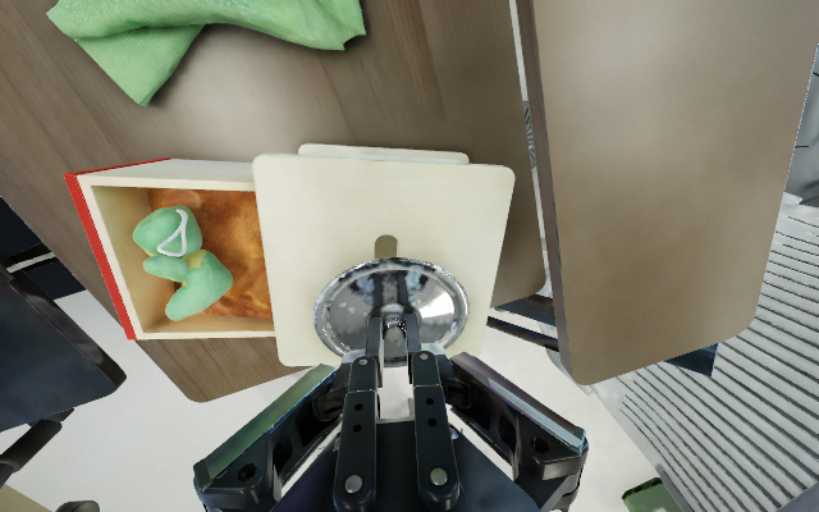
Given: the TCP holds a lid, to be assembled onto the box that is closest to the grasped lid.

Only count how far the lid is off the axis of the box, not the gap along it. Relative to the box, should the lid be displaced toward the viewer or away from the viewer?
Toward the viewer

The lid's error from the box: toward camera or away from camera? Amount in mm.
Away from camera, 22.5 mm.

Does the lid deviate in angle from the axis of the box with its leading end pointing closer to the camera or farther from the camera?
closer

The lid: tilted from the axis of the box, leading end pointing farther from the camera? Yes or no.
no
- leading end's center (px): [393, 318]
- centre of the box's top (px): [387, 277]
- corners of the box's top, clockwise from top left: [248, 152], [518, 167], [479, 361], [279, 368]
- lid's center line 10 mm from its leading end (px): [394, 330]
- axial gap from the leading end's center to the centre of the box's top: 14.5 mm
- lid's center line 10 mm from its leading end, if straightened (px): [394, 328]
